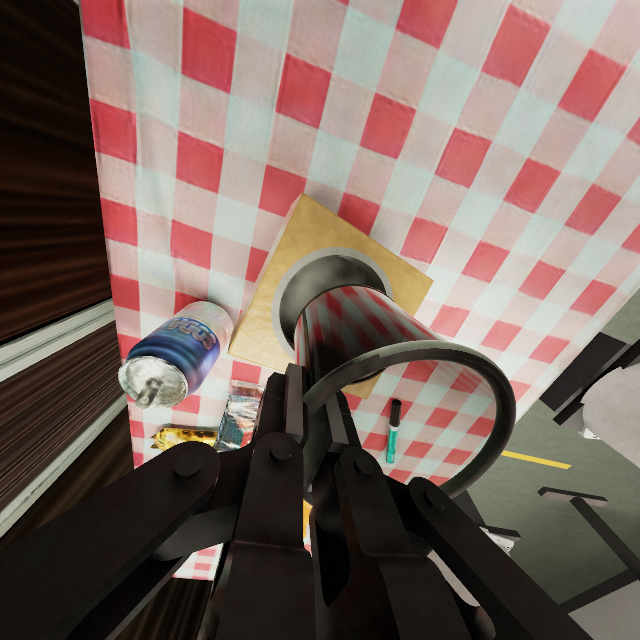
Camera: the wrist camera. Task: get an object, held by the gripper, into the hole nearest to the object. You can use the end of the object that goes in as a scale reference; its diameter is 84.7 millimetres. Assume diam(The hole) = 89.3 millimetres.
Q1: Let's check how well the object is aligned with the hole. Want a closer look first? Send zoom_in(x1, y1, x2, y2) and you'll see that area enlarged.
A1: zoom_in(140, 210, 470, 540)
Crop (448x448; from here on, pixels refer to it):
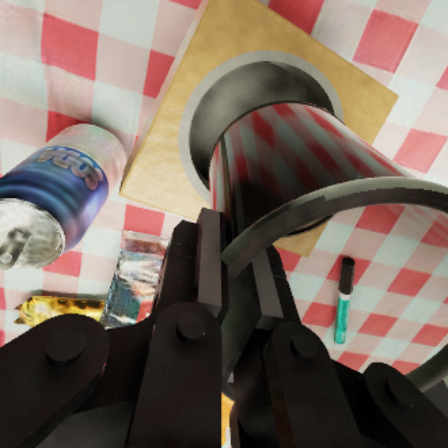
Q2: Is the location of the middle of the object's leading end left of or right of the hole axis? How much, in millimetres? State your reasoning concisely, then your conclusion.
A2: Leading end at (283, 172), hole at (267, 140)
Gap along the axis ≈ 10.9 mm
Pushed straight in, it lands at (276, 166)
Its miss has a component of 9.8 px right
Scale that way ≈ 1.61 px/mm
Offset = 9.8 / 1.61 = 6.1 mm
So: right, 6.1 mm
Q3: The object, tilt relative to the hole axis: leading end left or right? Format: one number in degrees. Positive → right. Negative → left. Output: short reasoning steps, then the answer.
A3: Leading end at (283, 172)
50 mm back along its center line: (309, 227)
If it were straight, that would be at (331, 213)
The difference has a component of 19.8 px left
At about 2.17 px/mm, that's 19.8 / 2.17 = 9.1 mm
Its tail end leans asin(9.1 / 50) = 10° that way, so its leading end points right
So: 10
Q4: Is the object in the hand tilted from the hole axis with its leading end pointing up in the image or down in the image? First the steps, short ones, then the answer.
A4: Leading end at (283, 172)
50 mm back along its center line: (309, 227)
If it were straight, that would be at (331, 213)
The difference has a component of 12.3 px down in the image
At about 2.16 px/mm, that's 12.3 / 2.16 = 5.7 mm
Its tail end leans asin(5.7 / 50) = 7° that way, so its leading end points up in the image
So: up
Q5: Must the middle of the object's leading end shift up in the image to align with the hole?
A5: yes
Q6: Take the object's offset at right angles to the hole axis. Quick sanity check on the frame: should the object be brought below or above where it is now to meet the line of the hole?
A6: Above
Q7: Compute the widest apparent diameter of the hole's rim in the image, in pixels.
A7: 154 px
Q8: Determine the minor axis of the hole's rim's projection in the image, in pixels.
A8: 141 px
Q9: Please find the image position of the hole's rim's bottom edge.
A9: (265, 210)
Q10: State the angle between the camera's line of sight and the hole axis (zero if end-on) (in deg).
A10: 25°
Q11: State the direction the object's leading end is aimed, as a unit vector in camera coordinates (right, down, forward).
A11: [-0.10, -0.39, 0.92]
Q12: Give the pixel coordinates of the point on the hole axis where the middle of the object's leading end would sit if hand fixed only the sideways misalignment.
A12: (274, 145)
